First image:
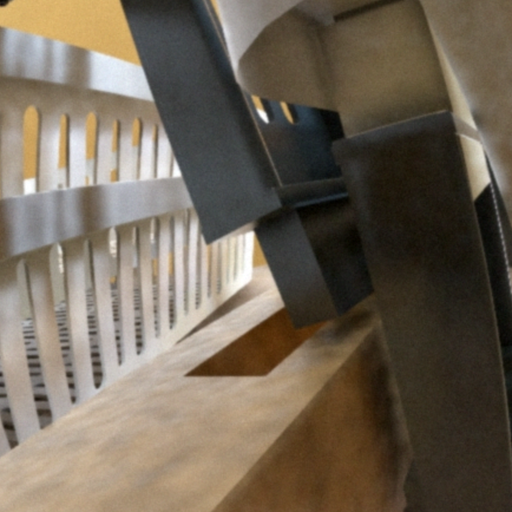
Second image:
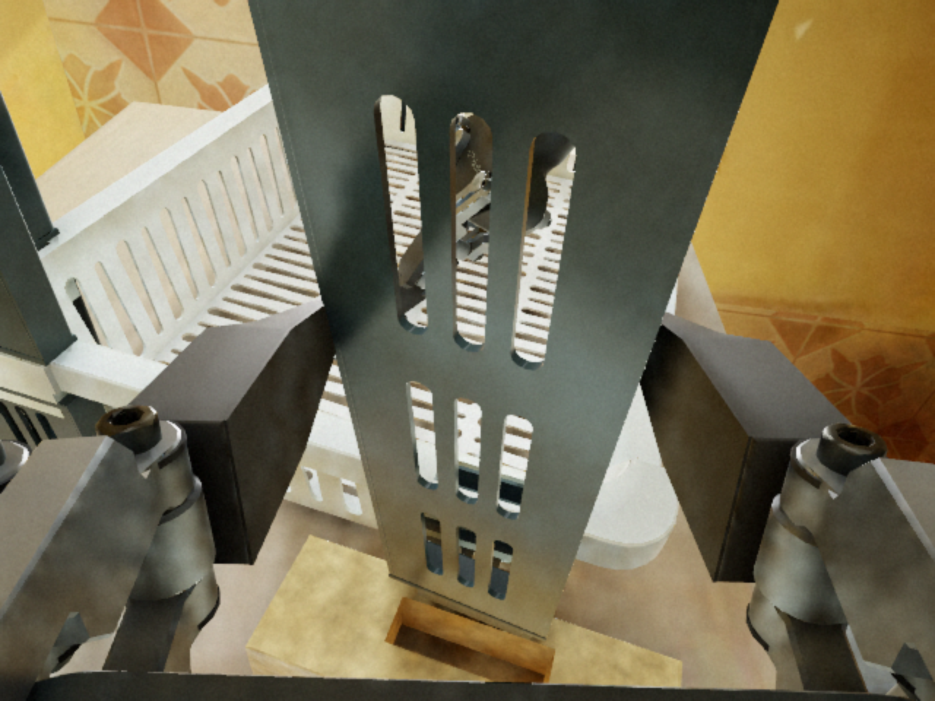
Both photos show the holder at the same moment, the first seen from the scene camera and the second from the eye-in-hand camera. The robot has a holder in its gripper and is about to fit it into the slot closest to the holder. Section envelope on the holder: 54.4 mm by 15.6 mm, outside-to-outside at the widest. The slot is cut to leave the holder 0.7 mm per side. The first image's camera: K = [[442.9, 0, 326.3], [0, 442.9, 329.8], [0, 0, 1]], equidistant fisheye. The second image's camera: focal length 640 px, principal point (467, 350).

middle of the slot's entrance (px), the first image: (301, 314)
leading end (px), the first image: (364, 290)
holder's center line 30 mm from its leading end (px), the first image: (307, 148)
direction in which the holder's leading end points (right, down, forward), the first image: [0.37, 0.91, 0.18]
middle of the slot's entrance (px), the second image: (470, 645)
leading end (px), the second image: (472, 603)
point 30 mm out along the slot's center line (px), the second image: (480, 602)
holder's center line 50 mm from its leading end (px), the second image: (475, 548)
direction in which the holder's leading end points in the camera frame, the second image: [-0.01, 0.63, 0.78]
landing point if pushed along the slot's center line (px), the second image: (472, 607)
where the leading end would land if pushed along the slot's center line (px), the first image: (367, 303)
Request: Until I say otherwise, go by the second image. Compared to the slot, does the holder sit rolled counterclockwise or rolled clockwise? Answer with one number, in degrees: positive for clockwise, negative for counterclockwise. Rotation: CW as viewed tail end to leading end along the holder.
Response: 4
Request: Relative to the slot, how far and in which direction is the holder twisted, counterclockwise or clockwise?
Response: It's twisted 4° clockwise.
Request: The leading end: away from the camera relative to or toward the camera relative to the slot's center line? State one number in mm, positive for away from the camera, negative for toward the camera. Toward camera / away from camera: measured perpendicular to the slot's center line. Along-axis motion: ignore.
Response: 13.4
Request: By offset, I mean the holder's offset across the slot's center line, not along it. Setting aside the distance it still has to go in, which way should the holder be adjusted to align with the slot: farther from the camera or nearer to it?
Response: Nearer
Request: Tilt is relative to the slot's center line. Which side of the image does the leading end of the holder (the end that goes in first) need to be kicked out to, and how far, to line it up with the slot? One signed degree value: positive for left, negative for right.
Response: 3°
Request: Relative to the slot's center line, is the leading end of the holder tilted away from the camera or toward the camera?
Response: away
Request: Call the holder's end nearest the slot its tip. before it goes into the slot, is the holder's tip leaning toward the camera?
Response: no
